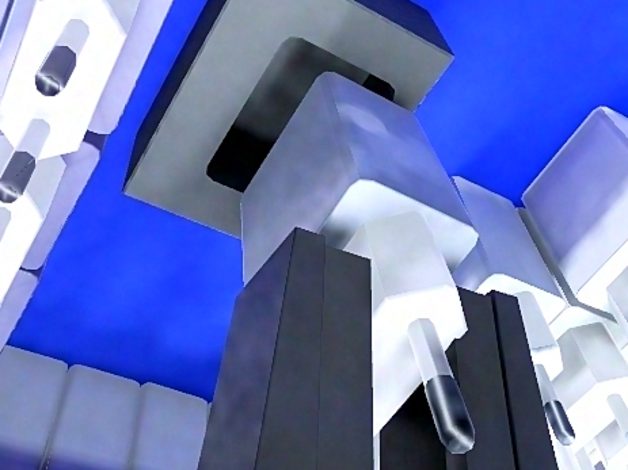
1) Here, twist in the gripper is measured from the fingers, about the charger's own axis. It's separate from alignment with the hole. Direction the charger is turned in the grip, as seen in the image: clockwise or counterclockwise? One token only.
clockwise
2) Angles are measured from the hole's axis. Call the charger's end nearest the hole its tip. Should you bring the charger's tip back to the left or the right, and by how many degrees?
The right, 2°
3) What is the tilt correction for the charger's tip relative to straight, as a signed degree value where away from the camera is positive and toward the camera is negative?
-3°
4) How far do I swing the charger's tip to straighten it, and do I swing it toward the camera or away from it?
3°, toward the camera
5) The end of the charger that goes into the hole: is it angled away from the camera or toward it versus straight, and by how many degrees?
Away from the camera, 3°
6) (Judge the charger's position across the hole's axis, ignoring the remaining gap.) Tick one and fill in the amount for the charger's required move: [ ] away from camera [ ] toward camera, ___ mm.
Toward camera, 2.0 mm
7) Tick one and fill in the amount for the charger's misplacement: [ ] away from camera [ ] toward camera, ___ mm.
Away from camera, 2.0 mm
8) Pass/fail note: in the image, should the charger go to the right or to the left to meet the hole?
To the left
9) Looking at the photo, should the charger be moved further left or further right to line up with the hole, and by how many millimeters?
Further left, 5.4 mm
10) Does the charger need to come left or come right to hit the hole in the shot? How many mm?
Left, 5.4 mm
